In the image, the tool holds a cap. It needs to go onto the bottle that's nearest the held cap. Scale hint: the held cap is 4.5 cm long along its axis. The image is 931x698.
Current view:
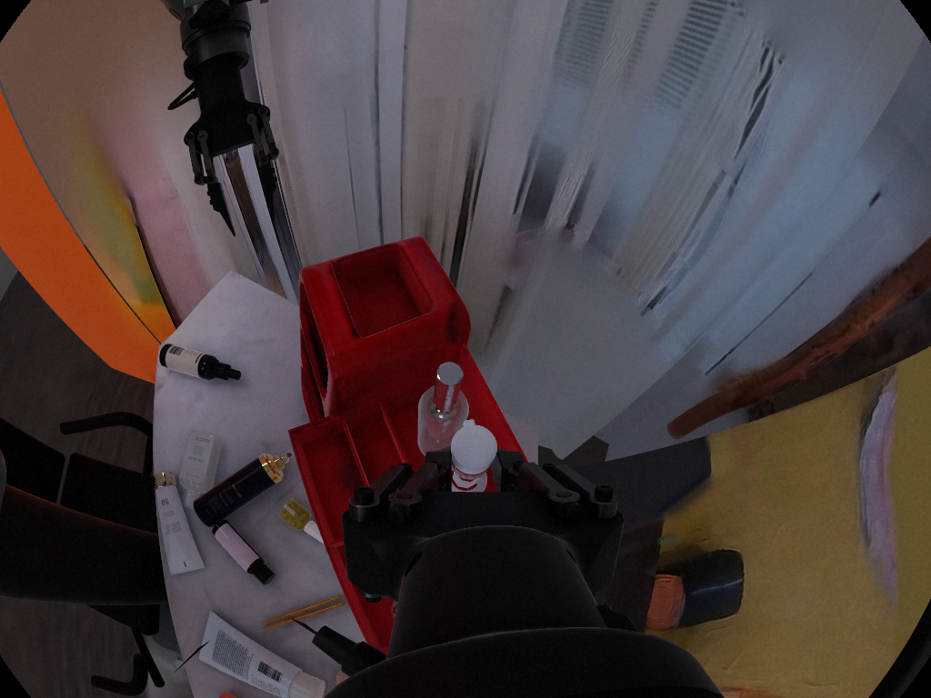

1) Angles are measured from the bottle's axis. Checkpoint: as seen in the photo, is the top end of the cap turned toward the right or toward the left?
left
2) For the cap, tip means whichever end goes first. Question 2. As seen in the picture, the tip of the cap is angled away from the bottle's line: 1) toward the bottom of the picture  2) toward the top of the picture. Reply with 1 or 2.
2
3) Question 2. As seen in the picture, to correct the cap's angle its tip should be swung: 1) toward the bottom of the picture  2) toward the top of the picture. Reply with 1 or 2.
1
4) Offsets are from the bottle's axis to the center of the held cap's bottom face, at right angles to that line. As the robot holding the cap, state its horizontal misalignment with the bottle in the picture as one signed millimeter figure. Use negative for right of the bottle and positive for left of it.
+5.1 mm
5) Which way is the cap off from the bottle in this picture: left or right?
left
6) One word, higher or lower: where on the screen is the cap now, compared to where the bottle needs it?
lower
